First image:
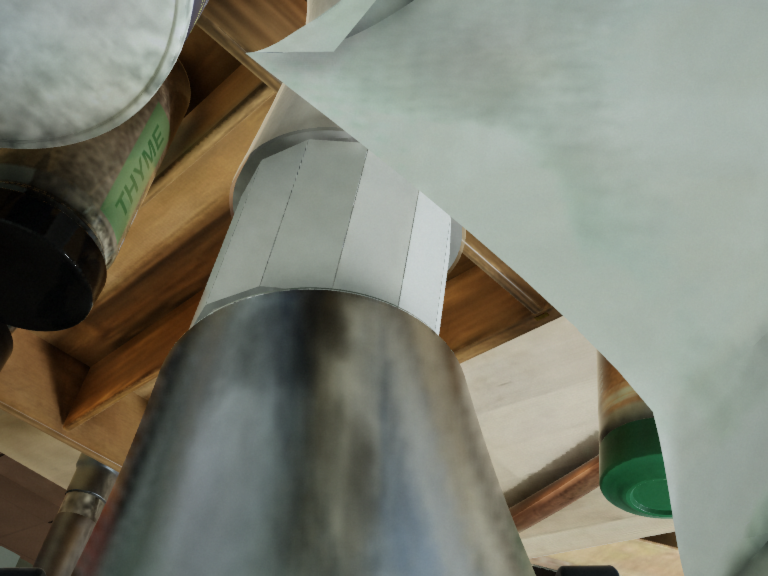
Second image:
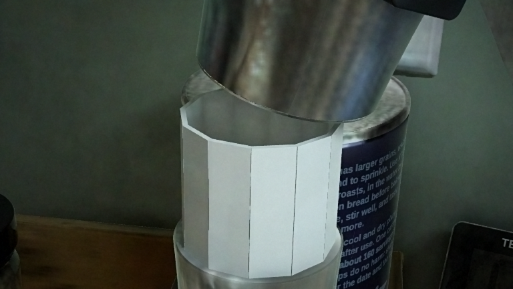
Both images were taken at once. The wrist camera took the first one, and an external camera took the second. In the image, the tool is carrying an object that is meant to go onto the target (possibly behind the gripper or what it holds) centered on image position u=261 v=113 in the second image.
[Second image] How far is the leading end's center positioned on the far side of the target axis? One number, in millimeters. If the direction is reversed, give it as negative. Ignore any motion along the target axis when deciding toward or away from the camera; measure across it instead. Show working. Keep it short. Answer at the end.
The second image: leading end at (287, 76), target at (261, 113)
The first image: leading end at (313, 406), target at (308, 371)
Let g be the gap along the axis, d the offset away from the second image's camera, and s the offset to the right in the second image
s ≈ 6.3 mm
In the second image it looks 9.8 mm out along the axis: 0.92 g + 0.39 d - 0.01 s = 9.8
In the first image it looks 2.1 mm across the axis (right is positive): -0.9 d + 0.44 s = 2.1
Solving: g = 10.4 mm, d = 0.7 mm
Answer: 0.7

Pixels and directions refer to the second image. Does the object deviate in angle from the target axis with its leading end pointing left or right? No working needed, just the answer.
left

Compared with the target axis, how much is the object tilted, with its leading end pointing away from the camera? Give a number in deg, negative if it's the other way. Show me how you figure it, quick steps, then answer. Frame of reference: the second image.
If it were straight, the object would be seen about 70° from end-on
It's seen about 68° from end-on
Its rear end leans 70 - 68 = 2° towards the camera, so its leading end points away from the camera
Answer: 2

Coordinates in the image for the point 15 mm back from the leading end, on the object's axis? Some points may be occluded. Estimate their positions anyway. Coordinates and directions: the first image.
(311, 482)

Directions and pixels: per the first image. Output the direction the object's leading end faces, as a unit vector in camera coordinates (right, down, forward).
[-0.04, -0.62, 0.78]

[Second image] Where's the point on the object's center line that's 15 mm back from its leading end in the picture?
(304, 22)

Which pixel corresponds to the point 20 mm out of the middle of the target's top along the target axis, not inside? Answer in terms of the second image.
(263, 40)

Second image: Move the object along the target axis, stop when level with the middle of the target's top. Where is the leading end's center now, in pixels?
(285, 113)

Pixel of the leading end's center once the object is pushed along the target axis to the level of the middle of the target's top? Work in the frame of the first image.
(326, 354)

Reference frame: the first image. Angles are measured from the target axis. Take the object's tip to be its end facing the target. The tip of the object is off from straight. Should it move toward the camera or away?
toward

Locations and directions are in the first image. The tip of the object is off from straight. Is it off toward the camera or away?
away

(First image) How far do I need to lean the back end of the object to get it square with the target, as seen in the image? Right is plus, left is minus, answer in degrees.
-9°

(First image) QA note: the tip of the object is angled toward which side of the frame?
Left
